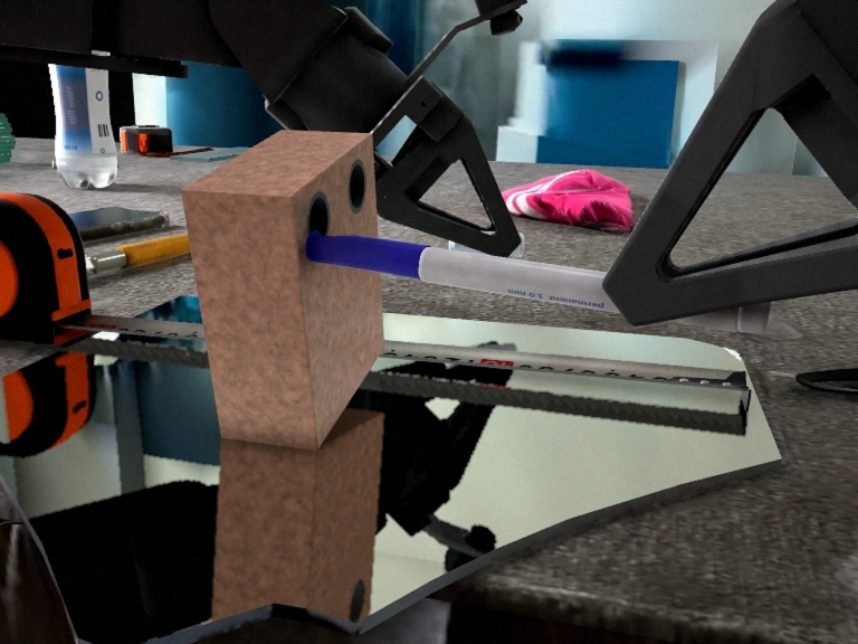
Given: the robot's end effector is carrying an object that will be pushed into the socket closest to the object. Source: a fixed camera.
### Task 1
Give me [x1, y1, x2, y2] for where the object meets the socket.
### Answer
[280, 160, 470, 350]
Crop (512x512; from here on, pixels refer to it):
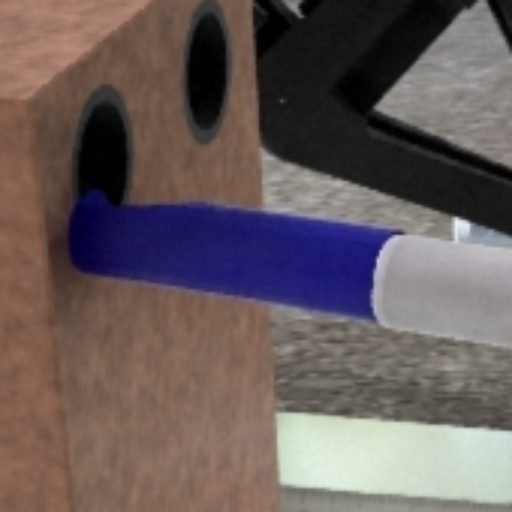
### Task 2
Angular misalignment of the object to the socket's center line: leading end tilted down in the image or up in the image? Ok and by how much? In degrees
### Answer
3.6° up
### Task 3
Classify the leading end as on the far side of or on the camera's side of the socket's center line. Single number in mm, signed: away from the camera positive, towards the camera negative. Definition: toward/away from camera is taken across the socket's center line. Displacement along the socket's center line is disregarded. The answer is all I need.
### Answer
-5.1
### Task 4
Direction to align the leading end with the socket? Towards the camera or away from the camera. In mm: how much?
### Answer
5.1 mm away
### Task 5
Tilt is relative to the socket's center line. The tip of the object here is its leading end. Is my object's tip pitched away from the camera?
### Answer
Yes.
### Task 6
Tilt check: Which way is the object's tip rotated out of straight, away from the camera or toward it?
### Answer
The tip is rotated 8.3° away from the camera.
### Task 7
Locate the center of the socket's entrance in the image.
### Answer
(103, 166)
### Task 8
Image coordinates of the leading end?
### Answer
(90, 230)
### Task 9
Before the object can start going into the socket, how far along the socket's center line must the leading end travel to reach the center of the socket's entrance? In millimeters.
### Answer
0.9 mm
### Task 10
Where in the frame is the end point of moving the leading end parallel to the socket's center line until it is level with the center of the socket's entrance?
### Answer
(83, 229)
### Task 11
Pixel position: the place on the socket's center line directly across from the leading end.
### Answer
(111, 166)
